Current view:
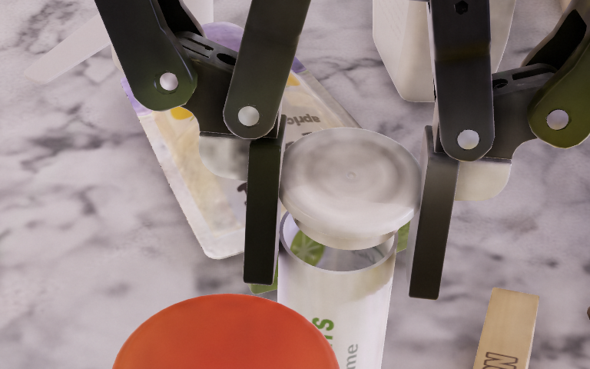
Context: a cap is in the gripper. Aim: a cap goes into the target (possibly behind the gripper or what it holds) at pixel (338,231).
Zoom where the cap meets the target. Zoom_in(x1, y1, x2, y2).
zoom_in(250, 110, 490, 350)
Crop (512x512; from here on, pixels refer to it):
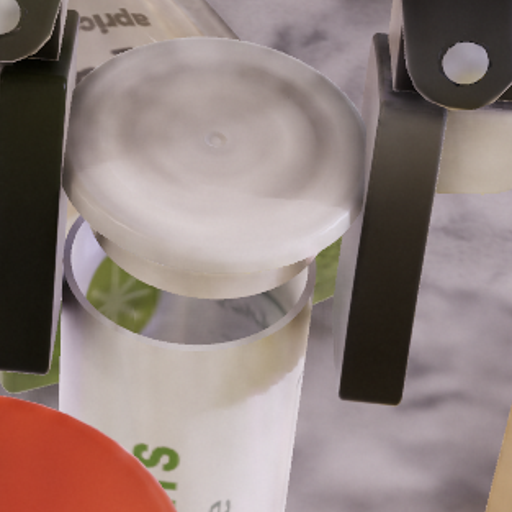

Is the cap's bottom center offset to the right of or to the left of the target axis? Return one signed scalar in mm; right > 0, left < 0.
1.5

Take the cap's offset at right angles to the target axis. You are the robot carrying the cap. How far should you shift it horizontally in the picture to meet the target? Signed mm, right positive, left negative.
-1.5 mm

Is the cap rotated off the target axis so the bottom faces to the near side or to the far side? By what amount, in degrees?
Far side, 4°

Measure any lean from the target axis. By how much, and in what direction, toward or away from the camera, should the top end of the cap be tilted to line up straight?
4° away from the camera

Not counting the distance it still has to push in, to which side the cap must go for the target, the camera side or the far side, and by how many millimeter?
To the far side, 3.0 mm.

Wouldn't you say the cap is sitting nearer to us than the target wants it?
Yes

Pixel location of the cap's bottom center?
(206, 208)

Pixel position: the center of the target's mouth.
(189, 260)

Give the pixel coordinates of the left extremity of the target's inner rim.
(70, 250)

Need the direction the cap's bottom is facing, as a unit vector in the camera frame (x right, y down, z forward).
[-0.05, 0.71, 0.70]

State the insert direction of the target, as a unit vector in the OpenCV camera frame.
[-0.03, 0.76, 0.65]

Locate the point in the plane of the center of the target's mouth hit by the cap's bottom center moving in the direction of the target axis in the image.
(201, 279)

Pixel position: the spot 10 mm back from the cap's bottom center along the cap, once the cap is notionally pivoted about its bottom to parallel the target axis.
(212, 140)
